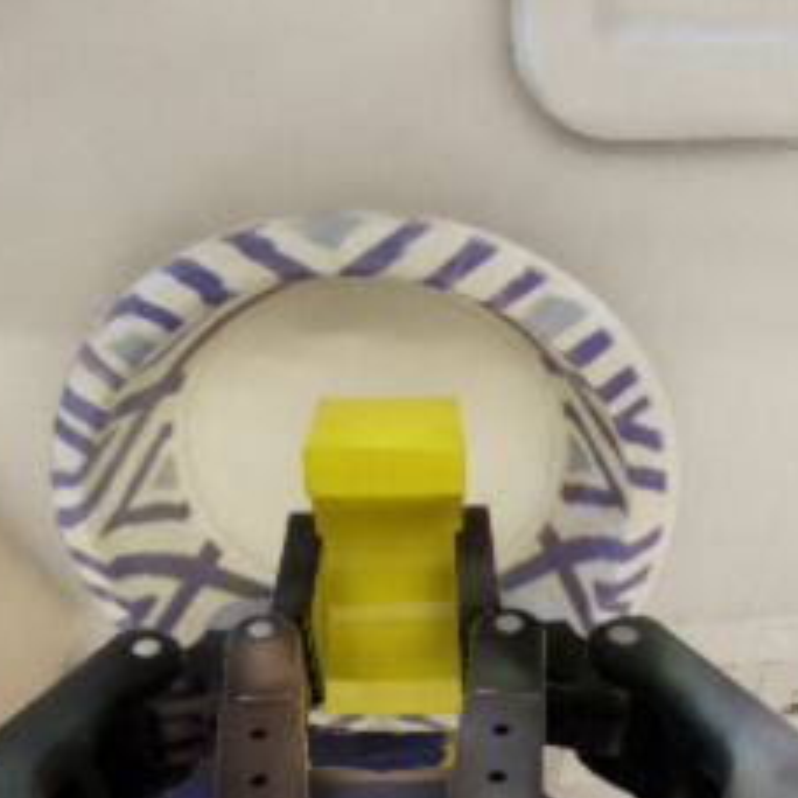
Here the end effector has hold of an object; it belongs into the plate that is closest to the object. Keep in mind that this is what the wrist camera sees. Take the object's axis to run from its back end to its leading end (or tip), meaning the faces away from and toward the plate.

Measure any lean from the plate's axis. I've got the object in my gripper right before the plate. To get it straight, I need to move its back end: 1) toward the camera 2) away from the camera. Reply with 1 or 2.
2
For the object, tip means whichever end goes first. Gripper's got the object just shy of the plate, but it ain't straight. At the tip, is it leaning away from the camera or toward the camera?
Away
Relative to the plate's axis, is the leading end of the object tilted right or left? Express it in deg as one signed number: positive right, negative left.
1
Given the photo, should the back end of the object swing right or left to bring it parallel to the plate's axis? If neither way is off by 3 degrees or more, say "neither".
neither
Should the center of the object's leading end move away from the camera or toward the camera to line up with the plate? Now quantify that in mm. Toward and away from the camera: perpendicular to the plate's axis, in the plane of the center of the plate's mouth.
Away, 10.6 mm
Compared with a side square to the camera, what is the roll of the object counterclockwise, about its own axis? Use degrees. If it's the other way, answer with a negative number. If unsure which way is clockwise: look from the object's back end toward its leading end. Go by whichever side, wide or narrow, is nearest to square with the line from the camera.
5
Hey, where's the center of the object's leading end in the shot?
x=392, y=526
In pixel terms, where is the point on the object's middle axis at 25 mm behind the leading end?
x=388, y=583
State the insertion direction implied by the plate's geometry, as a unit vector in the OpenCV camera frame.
[0.06, -0.40, 0.91]
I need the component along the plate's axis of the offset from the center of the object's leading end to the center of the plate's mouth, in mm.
10.5 mm
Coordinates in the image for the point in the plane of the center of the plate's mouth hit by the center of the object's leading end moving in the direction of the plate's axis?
x=393, y=499
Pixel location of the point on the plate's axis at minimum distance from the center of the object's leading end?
x=358, y=562
